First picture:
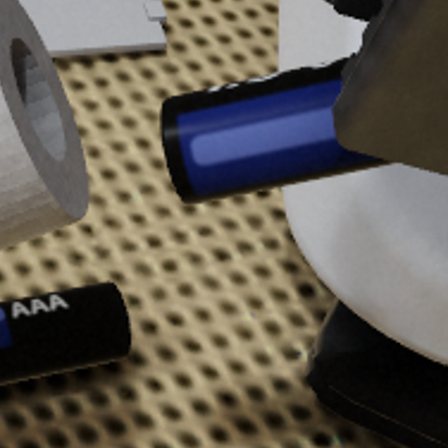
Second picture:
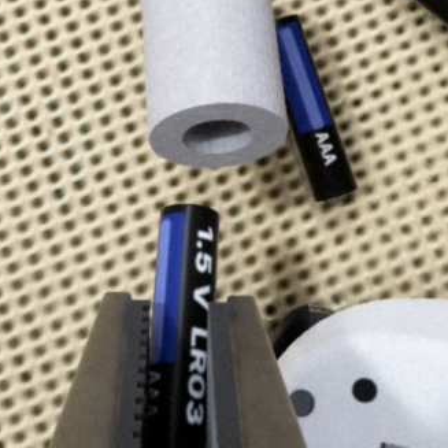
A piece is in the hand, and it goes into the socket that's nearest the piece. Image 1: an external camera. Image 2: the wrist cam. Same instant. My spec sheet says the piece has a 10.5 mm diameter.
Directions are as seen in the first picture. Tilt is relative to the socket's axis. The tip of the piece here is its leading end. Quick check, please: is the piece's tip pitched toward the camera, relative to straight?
No
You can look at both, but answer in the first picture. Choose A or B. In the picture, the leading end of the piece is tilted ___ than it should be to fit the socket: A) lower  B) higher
B
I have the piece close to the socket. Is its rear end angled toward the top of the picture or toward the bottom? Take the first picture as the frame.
Bottom
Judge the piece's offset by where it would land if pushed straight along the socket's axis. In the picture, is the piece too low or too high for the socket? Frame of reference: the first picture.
It's too low in the picture.
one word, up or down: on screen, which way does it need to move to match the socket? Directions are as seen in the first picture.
up
